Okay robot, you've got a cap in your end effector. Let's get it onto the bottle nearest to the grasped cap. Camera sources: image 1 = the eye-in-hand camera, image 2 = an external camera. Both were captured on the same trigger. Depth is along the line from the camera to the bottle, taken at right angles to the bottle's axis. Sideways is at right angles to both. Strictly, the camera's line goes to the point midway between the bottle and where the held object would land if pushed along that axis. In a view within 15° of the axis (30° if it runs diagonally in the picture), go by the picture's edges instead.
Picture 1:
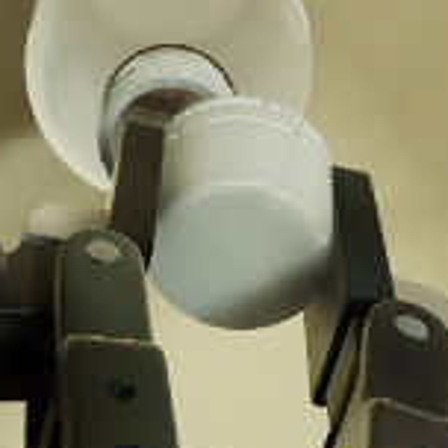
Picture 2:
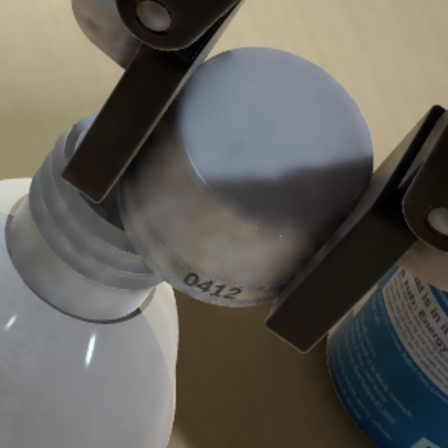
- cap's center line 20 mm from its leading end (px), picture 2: (268, 146)
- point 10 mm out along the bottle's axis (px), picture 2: (168, 134)
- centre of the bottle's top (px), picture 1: (170, 145)
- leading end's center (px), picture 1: (239, 173)
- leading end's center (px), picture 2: (219, 207)
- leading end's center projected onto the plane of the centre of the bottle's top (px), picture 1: (237, 163)
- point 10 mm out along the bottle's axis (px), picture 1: (170, 164)
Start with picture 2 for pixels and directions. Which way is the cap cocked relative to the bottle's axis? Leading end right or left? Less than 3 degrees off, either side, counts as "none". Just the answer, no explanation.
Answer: none
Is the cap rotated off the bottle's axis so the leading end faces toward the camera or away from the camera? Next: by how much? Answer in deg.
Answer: away, 16 degrees
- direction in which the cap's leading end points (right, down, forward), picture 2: [-0.25, 0.46, 0.85]
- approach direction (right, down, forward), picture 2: [-0.40, 0.61, 0.68]
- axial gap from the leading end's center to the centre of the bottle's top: 5 mm
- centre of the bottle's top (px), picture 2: (139, 174)
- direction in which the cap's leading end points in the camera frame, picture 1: [0.08, -0.40, 0.91]
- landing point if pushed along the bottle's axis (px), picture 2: (204, 226)
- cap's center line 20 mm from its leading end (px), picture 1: (237, 247)
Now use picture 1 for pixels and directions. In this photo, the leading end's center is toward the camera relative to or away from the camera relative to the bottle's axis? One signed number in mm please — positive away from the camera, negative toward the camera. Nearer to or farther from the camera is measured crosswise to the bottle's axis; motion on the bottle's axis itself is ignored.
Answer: 5
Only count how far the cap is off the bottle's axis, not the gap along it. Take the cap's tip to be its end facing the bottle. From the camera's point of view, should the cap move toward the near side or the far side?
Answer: Toward the near side.
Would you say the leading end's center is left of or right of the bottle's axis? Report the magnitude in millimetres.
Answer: right, 12 mm
